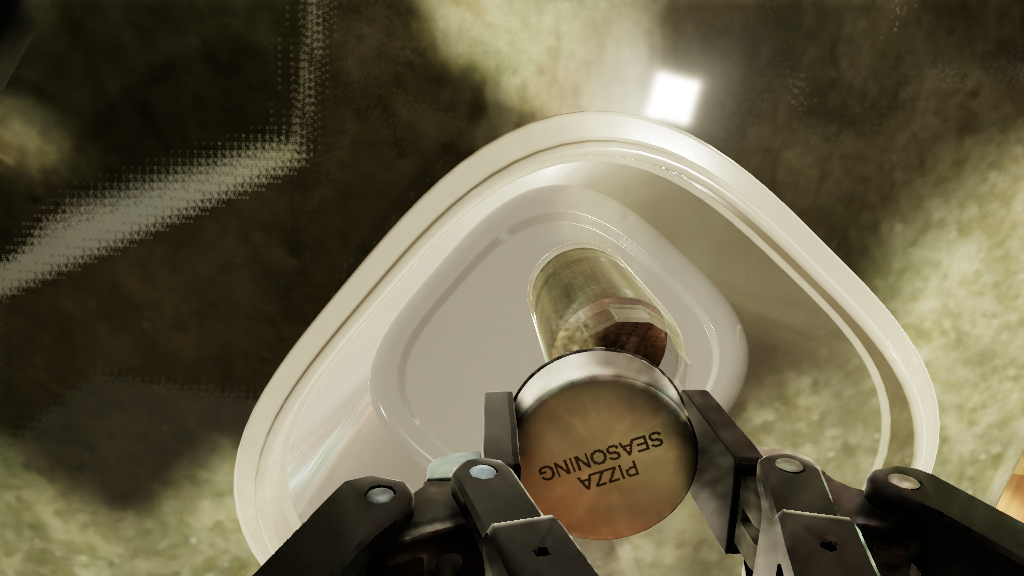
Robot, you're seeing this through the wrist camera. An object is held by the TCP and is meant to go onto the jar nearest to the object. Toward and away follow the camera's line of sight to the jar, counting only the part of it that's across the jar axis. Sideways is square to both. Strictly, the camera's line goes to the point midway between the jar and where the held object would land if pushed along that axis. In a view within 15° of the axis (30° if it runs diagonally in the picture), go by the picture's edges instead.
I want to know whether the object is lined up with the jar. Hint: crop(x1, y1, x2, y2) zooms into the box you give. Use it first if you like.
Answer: crop(450, 216, 810, 576)
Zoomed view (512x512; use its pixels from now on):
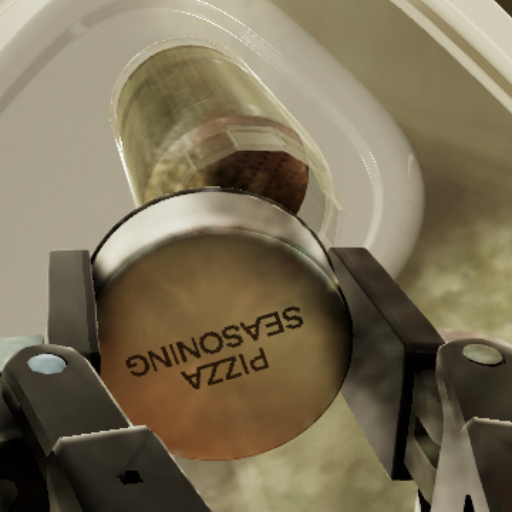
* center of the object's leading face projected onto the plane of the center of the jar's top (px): (186, 247)
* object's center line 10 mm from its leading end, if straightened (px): (219, 334)
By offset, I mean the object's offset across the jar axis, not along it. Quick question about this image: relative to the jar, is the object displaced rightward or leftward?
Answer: It's displaced leftward.
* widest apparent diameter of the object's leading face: 257 px
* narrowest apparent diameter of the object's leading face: 226 px
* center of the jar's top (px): (252, 231)
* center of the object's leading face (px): (208, 303)
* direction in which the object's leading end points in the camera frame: [0.01, -0.31, 0.95]
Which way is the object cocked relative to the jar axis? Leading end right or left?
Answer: right
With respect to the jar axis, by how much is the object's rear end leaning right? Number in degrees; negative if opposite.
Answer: -4
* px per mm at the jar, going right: 5.1
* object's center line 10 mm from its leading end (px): (214, 335)
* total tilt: 5°
